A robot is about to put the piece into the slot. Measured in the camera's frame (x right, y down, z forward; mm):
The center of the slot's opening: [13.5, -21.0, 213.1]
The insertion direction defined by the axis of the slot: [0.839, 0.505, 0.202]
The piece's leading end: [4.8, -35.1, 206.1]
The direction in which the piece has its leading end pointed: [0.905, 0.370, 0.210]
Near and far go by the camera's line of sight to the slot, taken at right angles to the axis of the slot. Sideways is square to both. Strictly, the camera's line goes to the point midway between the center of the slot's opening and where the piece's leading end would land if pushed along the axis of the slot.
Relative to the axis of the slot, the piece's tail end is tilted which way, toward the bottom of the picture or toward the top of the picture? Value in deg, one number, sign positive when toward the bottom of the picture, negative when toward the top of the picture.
8.4
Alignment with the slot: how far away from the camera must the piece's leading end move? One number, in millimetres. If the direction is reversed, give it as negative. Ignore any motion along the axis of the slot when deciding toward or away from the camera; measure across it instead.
2.7
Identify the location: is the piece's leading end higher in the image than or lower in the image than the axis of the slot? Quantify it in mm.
higher, 8.1 mm
